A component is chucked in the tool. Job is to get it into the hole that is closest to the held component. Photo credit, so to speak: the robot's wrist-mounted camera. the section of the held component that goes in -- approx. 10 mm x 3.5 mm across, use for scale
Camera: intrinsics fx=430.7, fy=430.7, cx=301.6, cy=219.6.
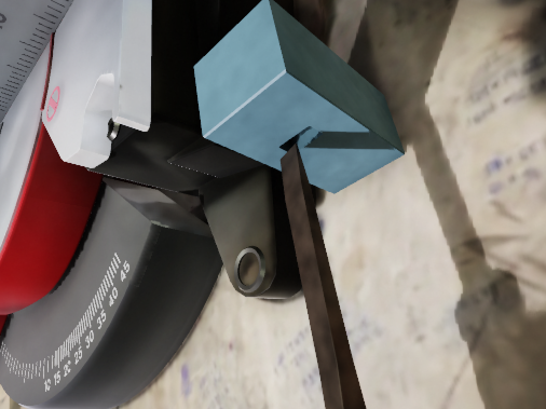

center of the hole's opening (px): (300, 140)
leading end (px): (288, 151)
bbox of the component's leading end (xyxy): [279, 143, 297, 160]
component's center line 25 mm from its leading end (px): (303, 217)
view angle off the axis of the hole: 55 deg
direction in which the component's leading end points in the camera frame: [-0.20, -0.89, 0.40]
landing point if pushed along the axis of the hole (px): (285, 138)
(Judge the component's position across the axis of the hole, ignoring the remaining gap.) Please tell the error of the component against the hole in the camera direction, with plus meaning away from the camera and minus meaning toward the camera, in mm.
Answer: -3 mm
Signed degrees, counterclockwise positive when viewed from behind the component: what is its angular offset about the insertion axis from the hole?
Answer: +16
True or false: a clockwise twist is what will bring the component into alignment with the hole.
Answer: True
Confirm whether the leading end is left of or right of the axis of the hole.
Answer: left
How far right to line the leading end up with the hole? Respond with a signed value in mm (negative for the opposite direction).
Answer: +5
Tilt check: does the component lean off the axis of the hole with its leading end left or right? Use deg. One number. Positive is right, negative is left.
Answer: 0
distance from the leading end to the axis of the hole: 6 mm
